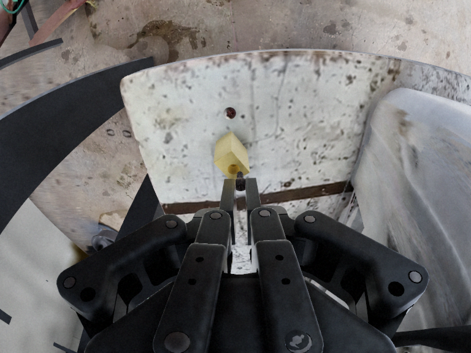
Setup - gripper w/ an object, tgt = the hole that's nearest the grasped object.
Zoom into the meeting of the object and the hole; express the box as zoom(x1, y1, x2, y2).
zoom(170, 120, 270, 220)
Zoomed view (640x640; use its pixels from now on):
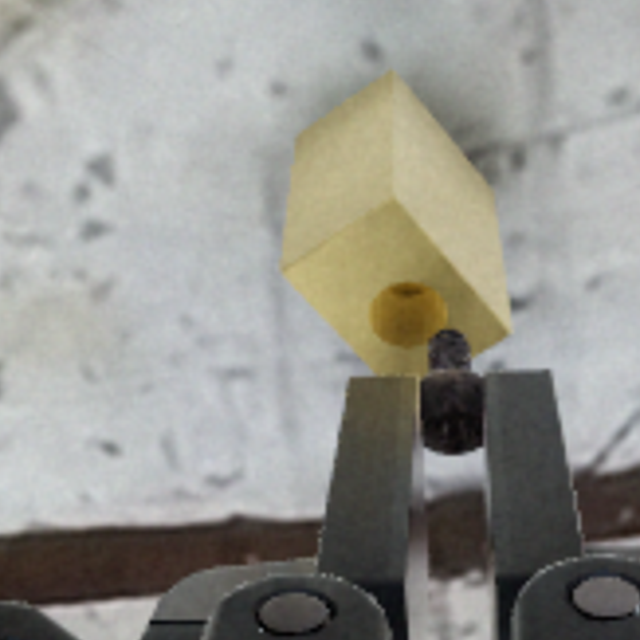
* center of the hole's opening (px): [407, 315]
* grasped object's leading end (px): [446, 333]
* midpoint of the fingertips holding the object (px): [455, 464]
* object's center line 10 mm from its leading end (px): [450, 385]
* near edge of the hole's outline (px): [405, 281]
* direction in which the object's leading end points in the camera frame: [-0.02, -0.53, 0.85]
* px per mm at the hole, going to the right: 9.5
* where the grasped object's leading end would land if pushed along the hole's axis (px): [446, 325]
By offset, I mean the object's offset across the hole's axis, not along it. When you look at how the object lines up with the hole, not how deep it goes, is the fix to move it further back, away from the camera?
No
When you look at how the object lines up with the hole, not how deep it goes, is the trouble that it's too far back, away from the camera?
Yes
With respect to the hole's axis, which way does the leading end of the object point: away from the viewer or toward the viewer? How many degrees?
3° away
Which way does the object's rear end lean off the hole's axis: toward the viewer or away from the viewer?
toward
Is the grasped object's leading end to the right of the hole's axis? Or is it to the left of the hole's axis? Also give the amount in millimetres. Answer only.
4.0 mm right
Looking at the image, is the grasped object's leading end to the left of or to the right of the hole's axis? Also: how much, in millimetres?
4.0 mm right
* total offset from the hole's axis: 4.2 mm
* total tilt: 3°
